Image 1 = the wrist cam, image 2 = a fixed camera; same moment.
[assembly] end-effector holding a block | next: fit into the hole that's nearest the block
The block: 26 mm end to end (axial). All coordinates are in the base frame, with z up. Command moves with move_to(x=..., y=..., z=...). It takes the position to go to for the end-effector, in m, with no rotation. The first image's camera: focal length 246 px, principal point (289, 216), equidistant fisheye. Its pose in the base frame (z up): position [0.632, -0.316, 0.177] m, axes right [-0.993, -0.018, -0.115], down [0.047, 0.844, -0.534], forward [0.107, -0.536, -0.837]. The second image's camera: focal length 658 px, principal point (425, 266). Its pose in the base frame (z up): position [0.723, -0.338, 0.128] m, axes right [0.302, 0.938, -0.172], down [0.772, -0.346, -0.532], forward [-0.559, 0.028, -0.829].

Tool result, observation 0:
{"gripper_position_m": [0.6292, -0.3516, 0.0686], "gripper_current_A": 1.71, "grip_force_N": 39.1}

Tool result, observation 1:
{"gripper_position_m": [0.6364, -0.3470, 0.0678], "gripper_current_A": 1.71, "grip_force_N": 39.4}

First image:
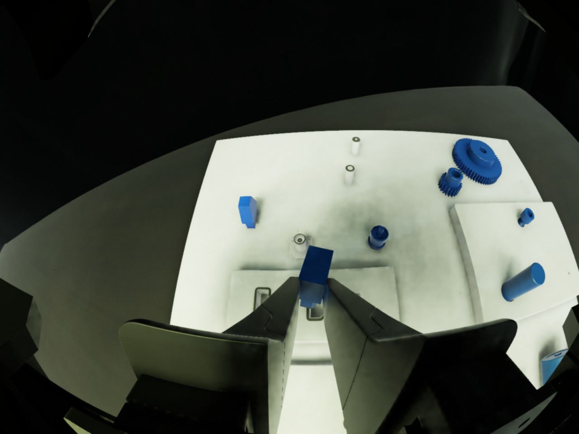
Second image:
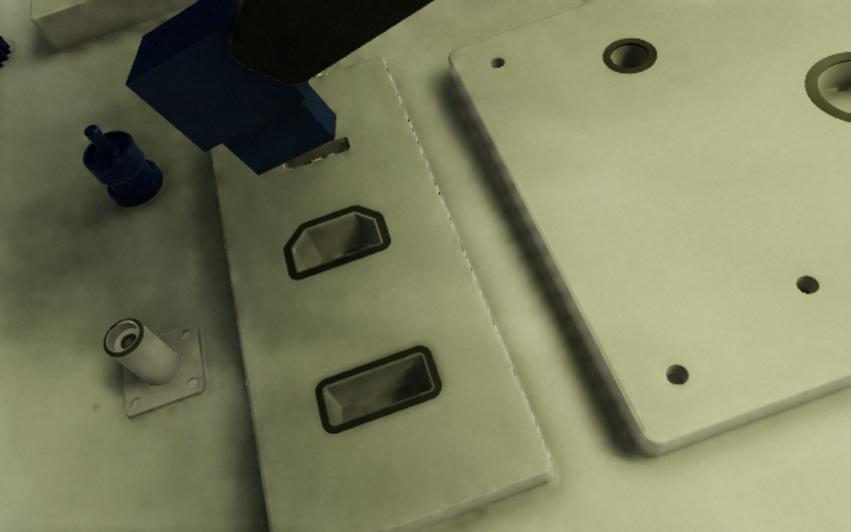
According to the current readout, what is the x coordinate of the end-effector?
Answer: 0.6364 m
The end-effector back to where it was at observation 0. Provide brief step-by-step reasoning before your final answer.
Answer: Now at [0.6364, -0.3470, 0.0678]
Move by [-0.0072, -0.0046, 0.0008]
x: 0.6364 - 0.0072 = 0.6292
y: -0.3470 - 0.0046 = -0.3516
z: 0.0678 + 0.0008 = 0.0686
=> move_to(x=0.6292, y=-0.3516, z=0.0686)
